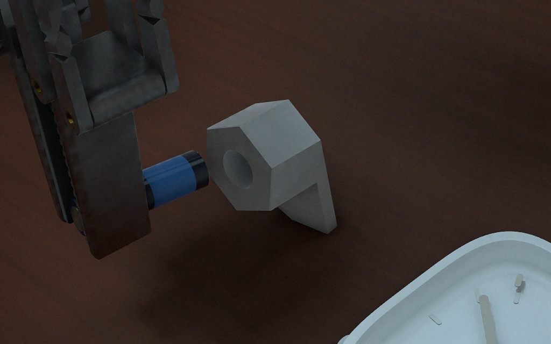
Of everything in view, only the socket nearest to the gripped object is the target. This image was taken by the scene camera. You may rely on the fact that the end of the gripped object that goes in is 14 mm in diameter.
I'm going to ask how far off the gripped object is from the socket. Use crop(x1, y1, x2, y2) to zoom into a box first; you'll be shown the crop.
crop(110, 70, 260, 220)
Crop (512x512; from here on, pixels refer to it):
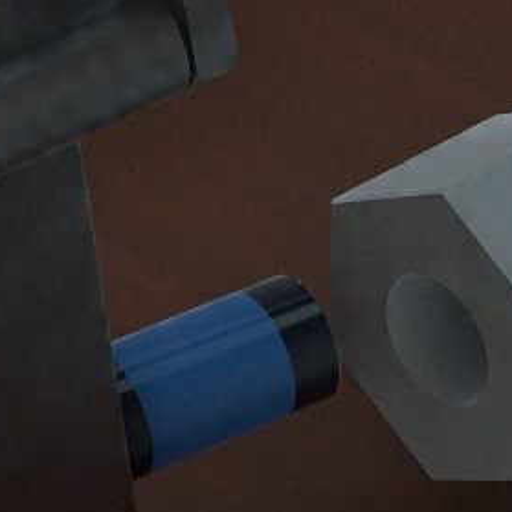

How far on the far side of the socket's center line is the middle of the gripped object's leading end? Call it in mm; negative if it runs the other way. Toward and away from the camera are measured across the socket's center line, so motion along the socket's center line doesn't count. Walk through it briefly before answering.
Leading end at [318, 330], socket at [436, 340]
Gap along the axis ≈ 7.9 mm
Pushed straight in, it lands at [372, 300]
Its miss has a component of 36.3 px to the far side
Scale that way ≈ 5.42 px/mm
Offset = 36.3 / 5.42 = 6.7 mm
=> 6.7

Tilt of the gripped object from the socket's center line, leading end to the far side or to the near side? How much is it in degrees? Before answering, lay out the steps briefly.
Leading end at [318, 330]
20 mm back along its center line: [154, 398]
If it were straight, that would be at [174, 409]
The difference has a component of 14.6 px to the far side
At about 5.05 px/mm, that's 14.6 / 5.05 = 2.9 mm
Its rear end leans asin(2.9 / 20) = 8° that way, so its leading end points to the near side
=> 8° to the near side

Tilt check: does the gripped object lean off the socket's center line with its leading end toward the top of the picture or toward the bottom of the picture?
down

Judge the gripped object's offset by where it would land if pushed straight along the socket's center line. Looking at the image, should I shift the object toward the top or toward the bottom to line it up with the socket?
Shift it toward the bottom of the image.

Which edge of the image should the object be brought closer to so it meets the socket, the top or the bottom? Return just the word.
bottom
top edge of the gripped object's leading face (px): [293, 274]
